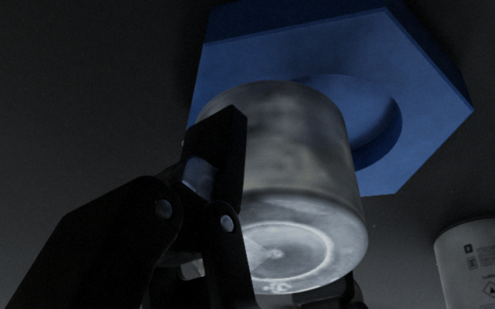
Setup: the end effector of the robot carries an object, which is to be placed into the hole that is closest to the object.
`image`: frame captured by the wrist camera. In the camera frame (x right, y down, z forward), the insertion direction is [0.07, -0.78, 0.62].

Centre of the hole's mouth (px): (315, 132)
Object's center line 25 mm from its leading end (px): (264, 190)
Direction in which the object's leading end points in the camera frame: [0.01, -0.73, 0.69]
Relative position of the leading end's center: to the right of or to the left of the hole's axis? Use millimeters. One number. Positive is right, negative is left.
-21
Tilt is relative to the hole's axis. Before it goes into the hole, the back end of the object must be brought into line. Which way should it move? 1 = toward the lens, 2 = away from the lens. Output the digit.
2
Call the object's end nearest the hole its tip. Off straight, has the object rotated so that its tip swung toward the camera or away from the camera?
Away from the camera
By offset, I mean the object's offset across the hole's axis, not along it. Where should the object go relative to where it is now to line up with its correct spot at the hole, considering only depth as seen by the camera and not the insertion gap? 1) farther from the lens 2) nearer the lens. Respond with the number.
1
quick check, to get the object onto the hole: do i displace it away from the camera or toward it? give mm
away from the camera, 2 mm
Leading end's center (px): (263, 140)
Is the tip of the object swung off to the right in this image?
No.
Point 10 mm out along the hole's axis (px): (316, 151)
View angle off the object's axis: 45 degrees
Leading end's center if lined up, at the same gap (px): (315, 144)
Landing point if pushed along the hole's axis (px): (264, 128)
